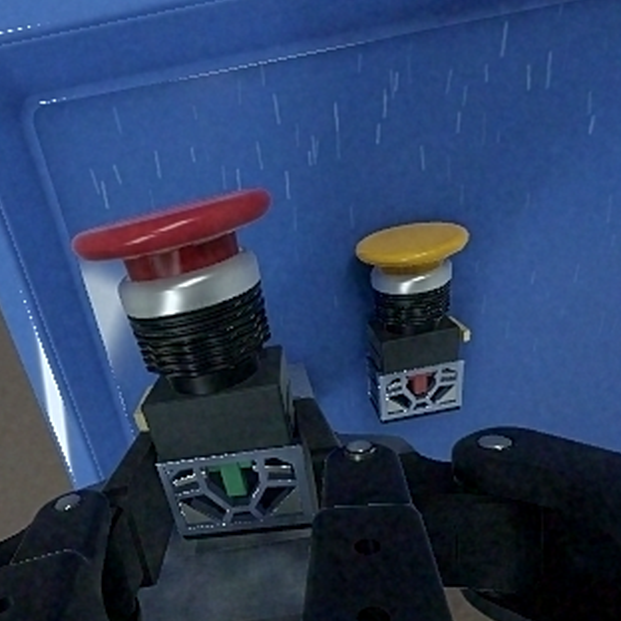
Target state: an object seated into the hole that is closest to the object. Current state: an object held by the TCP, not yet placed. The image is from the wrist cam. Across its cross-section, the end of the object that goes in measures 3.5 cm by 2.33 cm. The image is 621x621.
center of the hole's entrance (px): [247, 514]
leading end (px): [253, 506]
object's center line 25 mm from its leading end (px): [231, 430]
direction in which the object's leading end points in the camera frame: [0.22, 0.86, 0.45]

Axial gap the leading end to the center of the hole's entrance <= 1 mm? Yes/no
yes
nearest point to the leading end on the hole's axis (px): [246, 512]
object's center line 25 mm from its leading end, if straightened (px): [232, 429]
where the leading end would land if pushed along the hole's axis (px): [253, 508]

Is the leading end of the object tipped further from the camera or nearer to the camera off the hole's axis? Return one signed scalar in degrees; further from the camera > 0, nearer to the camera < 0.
1

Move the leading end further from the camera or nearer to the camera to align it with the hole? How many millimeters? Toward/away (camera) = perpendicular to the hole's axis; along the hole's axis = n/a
1.7 mm nearer

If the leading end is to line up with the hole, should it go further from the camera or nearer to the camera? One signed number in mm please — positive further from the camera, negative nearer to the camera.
-1.7

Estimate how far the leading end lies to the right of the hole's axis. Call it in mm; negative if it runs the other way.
2.1

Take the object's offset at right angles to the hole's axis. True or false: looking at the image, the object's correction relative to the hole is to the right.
False

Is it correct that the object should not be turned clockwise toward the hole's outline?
Yes

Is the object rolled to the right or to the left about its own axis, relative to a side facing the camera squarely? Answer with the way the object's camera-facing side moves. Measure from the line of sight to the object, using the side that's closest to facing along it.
left

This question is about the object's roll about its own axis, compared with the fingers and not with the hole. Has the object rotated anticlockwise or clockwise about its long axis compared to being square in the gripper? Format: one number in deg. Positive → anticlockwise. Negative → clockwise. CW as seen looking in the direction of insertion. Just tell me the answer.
-8
